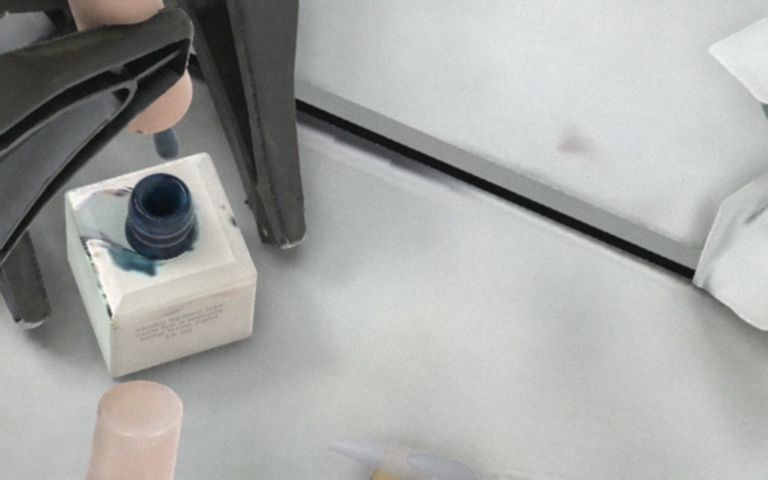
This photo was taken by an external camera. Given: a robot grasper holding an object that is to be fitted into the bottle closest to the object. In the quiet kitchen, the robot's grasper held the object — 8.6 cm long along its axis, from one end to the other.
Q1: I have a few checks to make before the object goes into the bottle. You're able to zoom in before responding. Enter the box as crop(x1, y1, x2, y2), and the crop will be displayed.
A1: crop(50, 70, 250, 270)
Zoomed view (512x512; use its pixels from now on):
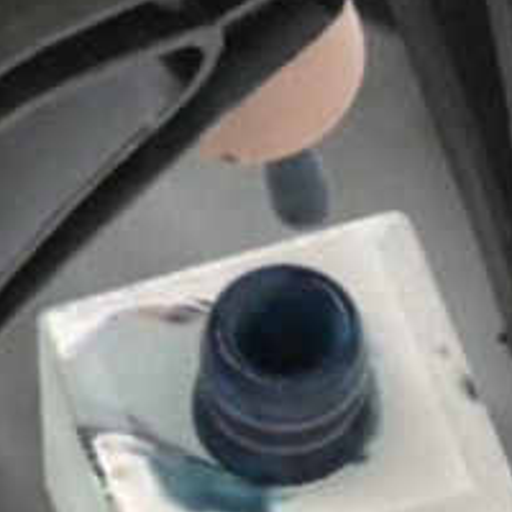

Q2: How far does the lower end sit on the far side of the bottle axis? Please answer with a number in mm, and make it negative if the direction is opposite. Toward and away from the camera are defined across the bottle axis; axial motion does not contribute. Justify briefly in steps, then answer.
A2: Lower end at (304, 209), bottle at (284, 326)
Gap along the axis ≈ 12.8 mm
Pushed straight in, it lands at (302, 296)
Its miss has a component of 29.7 px further from the camera
Scale that way ≈ 11.9 px/mm
Offset = 29.7 / 11.9 = 2.5 mm
So: +2.5

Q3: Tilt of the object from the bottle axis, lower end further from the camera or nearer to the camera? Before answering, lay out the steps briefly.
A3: Lower end at (304, 209)
10 mm back along its center line: (284, 152)
If it were straight, that would be at (306, 138)
The difference has a component of 13.1 px nearer to the camera
At about 12.24 px/mm, that's 13.1 / 12.24 = 1.1 mm
Its back end leans asin(1.1 / 10) = 6° that way, so its lower end points further from the camera
So: further

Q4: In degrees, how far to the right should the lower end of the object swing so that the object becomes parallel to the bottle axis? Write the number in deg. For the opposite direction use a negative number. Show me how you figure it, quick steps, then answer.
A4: Lower end at (304, 209)
10 mm back along its center line: (284, 152)
If it were straight, that would be at (306, 138)
The difference has a component of 22.1 px to the left
At about 14.27 px/mm, that's 22.1 / 14.27 = 1.5 mm
Its back end leans asin(1.5 / 10) = 9° that way, so its lower end points to the right
So: -9

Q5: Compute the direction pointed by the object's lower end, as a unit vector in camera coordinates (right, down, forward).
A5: [0.07, 0.37, 0.93]

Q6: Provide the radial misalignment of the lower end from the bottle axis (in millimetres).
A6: 2.8 mm
